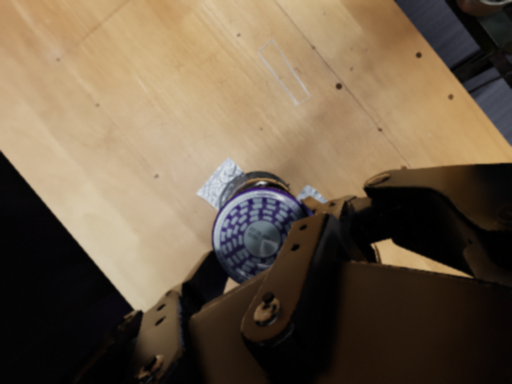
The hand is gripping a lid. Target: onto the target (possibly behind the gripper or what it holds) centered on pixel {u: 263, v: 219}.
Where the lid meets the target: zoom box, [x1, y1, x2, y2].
[190, 170, 340, 320]
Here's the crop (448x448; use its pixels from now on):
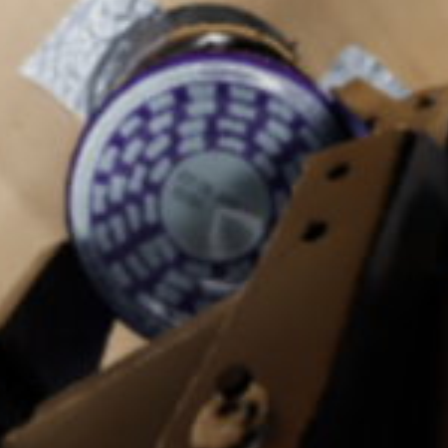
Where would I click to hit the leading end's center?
[217, 197]
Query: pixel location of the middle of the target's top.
[220, 148]
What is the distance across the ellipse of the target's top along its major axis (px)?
230 px
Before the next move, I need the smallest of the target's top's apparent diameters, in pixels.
224 px
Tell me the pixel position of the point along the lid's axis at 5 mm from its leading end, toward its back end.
[215, 203]
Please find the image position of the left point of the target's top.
[105, 149]
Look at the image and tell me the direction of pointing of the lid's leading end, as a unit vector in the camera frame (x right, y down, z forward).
[0.09, -0.02, 1.00]
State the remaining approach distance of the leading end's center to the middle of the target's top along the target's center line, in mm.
Unclear from nearly end-on: roughly 7 to 23 mm. A side view would settle it.
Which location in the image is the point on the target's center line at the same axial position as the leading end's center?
[226, 161]
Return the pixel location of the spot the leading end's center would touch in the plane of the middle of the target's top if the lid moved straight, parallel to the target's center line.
[212, 179]
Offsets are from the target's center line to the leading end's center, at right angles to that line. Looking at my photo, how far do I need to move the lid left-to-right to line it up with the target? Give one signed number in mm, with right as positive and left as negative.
+2.2 mm
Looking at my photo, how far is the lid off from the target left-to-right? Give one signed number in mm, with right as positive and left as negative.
-2.2 mm
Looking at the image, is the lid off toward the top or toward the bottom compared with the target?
It's off toward the bottom of the image.
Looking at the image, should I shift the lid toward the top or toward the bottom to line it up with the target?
Shift it toward the top of the image.
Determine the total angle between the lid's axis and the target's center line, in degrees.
7°
